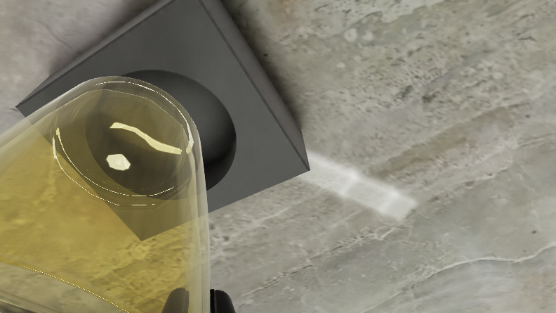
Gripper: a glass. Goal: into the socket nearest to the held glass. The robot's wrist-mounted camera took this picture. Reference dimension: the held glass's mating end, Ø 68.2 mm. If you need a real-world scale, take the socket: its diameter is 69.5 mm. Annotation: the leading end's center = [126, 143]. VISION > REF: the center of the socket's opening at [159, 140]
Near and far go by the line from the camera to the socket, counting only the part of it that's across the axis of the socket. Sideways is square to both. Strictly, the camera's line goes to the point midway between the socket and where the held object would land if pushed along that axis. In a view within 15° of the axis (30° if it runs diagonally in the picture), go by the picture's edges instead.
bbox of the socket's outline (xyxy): [85, 69, 236, 199]
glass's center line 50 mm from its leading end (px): [82, 236]
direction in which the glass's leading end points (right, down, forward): [0.11, -0.49, 0.86]
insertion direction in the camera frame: [0.12, -0.48, 0.87]
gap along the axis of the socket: 16.2 mm
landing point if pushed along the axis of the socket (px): [136, 123]

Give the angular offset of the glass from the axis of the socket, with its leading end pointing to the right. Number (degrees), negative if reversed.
-1

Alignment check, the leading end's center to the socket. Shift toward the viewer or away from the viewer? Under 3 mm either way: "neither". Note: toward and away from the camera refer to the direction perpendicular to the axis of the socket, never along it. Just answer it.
away
